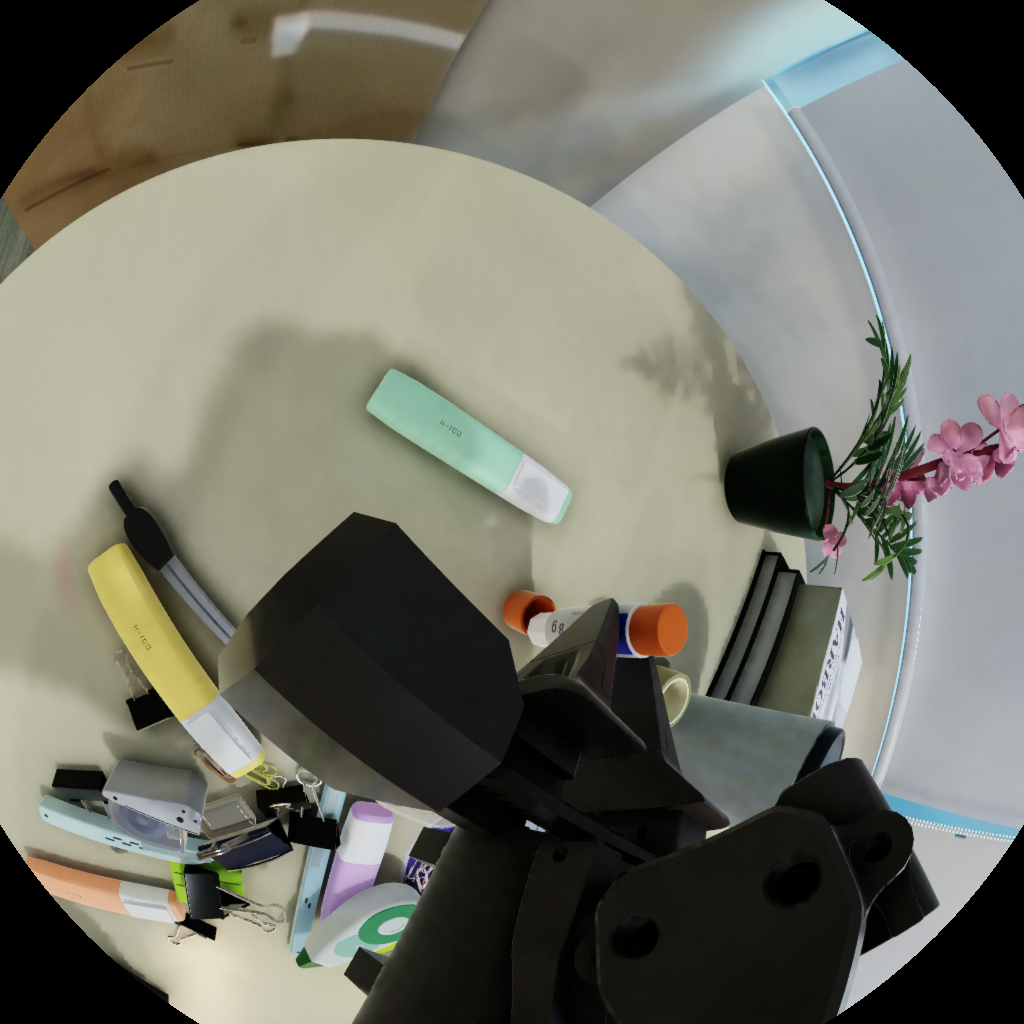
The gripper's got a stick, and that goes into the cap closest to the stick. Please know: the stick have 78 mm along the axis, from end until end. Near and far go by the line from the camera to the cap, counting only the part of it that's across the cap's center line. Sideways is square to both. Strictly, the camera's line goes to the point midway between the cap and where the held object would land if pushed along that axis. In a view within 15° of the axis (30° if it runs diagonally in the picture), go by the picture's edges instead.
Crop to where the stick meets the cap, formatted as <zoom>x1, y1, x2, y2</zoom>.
<zoom>500, 570, 600, 670</zoom>
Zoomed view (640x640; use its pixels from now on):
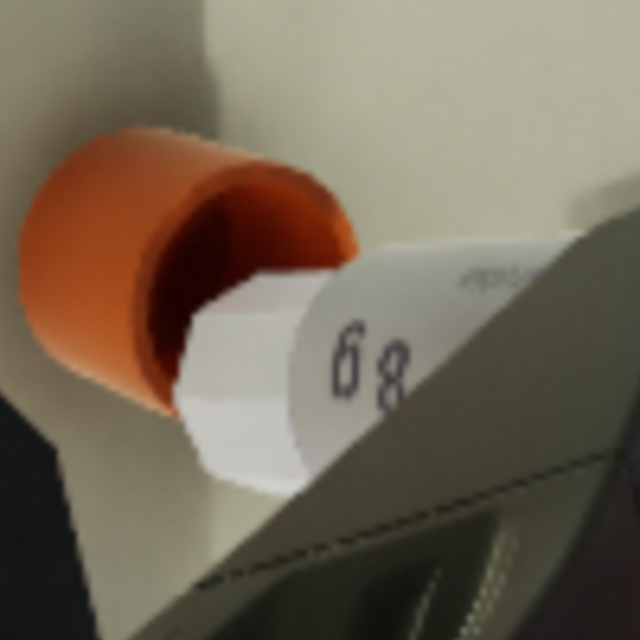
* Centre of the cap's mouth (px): (249, 298)
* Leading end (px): (266, 384)
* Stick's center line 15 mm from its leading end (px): (389, 387)
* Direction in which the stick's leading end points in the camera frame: [-0.52, 0.22, 0.83]
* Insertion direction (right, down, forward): [-0.50, 0.01, 0.87]
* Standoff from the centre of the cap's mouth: 4.2 mm
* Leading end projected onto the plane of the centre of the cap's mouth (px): (236, 372)
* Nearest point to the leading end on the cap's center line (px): (280, 309)
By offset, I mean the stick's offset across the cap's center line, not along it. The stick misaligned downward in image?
Yes
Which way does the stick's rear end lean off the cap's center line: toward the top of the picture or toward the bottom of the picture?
Up
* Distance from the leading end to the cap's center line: 5.8 mm
